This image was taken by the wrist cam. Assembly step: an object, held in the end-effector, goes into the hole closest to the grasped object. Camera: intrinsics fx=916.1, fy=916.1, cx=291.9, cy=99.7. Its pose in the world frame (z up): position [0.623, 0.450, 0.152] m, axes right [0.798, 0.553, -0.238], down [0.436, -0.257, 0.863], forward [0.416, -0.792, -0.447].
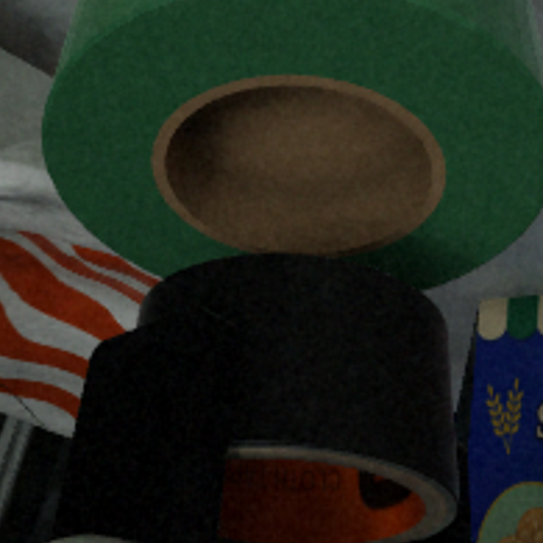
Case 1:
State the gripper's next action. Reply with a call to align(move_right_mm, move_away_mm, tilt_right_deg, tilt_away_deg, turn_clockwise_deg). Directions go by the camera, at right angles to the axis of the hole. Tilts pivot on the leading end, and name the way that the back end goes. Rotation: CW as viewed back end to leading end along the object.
align(-0.2, 3.0, 0, -3, 0)

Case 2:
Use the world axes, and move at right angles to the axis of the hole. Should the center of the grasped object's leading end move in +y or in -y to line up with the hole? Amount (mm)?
-y, 2 mm

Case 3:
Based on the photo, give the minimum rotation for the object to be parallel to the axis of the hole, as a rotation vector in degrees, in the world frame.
[-2, -1, 0]

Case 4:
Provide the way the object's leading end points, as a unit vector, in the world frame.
[-0.03, -0.29, -0.96]

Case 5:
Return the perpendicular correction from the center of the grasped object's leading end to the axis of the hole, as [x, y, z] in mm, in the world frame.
[1.5, -2.4, 0.8]
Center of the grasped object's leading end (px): (292, 330)
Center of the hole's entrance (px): (298, 177)
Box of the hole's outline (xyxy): [165, 85, 432, 253]
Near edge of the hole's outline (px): (302, 83)
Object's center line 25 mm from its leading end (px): (284, 503)
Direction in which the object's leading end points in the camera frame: [0.05, -0.76, 0.65]
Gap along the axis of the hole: 32 mm
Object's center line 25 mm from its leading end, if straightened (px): (285, 500)
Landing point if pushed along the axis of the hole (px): (300, 167)
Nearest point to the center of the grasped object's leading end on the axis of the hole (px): (290, 340)
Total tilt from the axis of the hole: 3°
